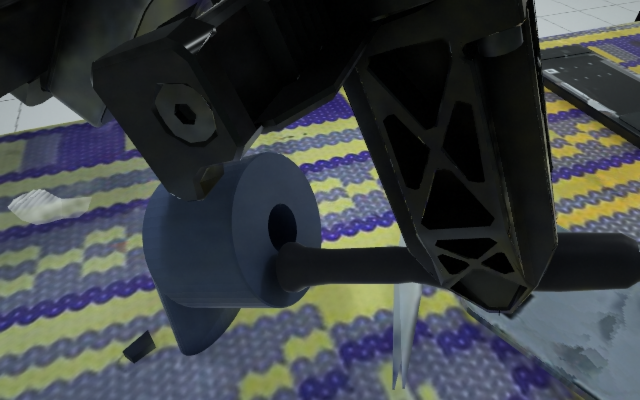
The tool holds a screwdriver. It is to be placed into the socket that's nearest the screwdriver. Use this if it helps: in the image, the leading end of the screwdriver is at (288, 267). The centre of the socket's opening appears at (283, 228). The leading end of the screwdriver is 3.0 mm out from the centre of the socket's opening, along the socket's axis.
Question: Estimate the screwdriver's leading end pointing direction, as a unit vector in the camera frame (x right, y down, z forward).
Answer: [-0.88, 0.09, 0.47]
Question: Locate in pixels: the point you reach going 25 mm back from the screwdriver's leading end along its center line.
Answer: (360, 265)
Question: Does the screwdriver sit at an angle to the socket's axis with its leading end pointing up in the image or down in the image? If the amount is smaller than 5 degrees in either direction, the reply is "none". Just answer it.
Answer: none
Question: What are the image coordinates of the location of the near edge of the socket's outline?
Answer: (268, 228)
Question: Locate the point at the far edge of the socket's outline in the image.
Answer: (296, 228)
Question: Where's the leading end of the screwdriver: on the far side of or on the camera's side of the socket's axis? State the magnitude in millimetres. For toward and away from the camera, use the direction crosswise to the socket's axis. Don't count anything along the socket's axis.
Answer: 3.0 mm to the camera's side
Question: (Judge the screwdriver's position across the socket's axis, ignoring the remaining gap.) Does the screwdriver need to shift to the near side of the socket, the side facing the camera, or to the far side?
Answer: far
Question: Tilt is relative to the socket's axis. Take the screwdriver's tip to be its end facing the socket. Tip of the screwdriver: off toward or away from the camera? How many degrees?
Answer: Toward, 2°
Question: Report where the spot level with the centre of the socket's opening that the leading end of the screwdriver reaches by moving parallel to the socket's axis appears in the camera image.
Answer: (280, 267)
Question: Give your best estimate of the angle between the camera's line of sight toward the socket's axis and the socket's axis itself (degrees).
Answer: 55
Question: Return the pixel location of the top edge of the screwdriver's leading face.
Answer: (287, 242)
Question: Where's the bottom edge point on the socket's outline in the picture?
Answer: (284, 253)
